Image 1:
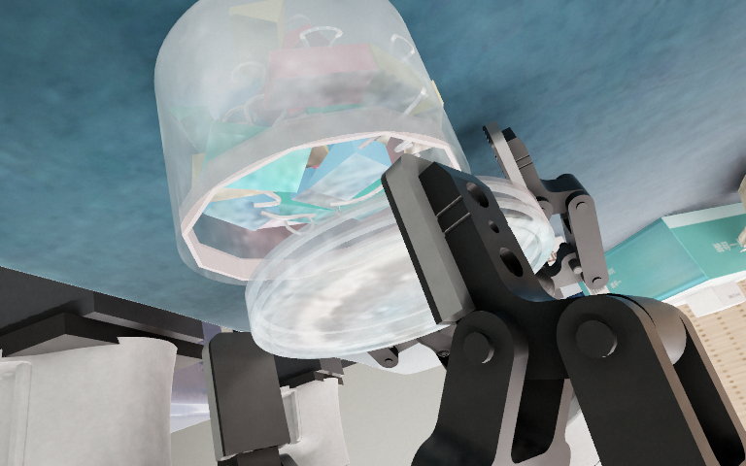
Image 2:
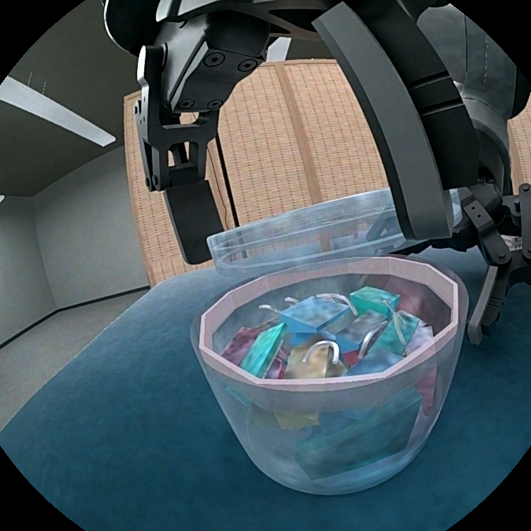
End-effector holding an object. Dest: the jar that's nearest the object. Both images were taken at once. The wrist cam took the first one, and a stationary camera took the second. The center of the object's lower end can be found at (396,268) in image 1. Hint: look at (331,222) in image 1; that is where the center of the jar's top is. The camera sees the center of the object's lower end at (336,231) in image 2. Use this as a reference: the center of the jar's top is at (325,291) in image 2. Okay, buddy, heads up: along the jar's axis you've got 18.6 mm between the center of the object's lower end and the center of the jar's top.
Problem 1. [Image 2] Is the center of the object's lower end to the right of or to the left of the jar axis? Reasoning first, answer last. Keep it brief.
Leading end at (336,231), jar at (325,291)
Gap along the axis ≈ 18.6 mm
Pushed straight on, it lands at (343,273)
Its miss has a component of 19.1 px to the right
Scale that way ≈ 2.49 px/mm
Offset = 19.1 / 2.49 = 7.7 mm
=> right

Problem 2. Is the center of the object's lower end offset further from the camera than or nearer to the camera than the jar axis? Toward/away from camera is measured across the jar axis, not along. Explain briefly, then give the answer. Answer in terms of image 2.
Image 2: leading end at (336,231), jar at (325,291)
Image 1: leading end at (396,268), jar at (331,222)
Let g be the gap along the axis, d the offset away from image 2's camera, and s the offset to the right in image 2
s ≈ 7.7 mm
In image 2 it looks 23.8 mm out along the axis: 0.93 g + 0.37 d - 0.02 s = 23.8
In image 1 it looks 16.7 mm across the axis (right is positive): 0.99 d - 0.16 s = 16.7
Solving: g = 18.6 mm, d = 18.1 mm
=> further
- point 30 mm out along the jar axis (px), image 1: (356,306)
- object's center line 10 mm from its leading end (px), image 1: (405,295)
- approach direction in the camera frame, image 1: [-0.29, -0.87, 0.39]
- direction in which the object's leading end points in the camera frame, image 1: [-0.29, -0.84, 0.46]
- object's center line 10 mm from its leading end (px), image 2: (330,207)
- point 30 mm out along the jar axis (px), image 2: (311,207)
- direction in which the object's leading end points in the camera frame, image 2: [0.28, 0.94, 0.20]
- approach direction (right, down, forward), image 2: [0.21, 0.95, 0.21]
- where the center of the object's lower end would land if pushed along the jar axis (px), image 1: (380,221)

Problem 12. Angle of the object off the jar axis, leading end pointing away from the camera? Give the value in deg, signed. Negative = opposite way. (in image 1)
4

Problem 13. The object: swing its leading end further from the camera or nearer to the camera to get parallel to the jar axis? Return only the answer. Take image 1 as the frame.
nearer
